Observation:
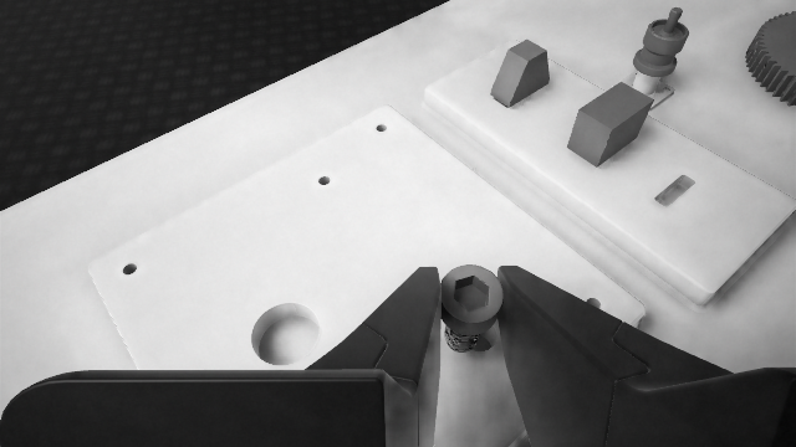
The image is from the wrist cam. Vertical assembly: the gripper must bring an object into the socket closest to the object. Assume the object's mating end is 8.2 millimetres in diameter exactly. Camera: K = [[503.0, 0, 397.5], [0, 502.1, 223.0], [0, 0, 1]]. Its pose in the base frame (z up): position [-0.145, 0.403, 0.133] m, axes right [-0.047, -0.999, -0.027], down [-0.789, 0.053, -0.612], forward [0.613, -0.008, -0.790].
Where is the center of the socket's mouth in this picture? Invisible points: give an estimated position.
[478, 334]

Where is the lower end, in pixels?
[461, 336]

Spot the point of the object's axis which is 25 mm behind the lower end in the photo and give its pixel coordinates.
[470, 298]

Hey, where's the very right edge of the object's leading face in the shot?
[477, 340]

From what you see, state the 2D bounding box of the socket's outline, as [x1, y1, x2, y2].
[461, 318, 496, 350]

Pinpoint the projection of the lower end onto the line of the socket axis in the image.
[479, 330]

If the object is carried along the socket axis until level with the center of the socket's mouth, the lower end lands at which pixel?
[460, 339]

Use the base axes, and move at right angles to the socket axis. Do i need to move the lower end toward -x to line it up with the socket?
No

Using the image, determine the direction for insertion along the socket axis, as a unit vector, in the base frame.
[0.00, 0.00, -1.00]

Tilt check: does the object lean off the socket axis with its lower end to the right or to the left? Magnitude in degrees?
Left, 2°

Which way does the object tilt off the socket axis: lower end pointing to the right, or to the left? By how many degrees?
Left, 2°

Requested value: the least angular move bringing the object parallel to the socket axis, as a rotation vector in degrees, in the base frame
[1, 7, 0]

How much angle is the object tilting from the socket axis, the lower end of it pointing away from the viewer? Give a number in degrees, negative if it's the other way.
7

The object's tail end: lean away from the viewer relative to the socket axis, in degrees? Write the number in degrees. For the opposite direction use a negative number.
-7

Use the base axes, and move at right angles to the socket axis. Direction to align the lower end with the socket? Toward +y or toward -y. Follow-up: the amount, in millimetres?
-y, 4.8 mm

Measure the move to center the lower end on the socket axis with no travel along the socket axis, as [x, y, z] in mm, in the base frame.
[1.2, -4.8, 0.0]

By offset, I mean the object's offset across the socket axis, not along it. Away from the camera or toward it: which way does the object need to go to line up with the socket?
away

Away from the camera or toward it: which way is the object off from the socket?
toward
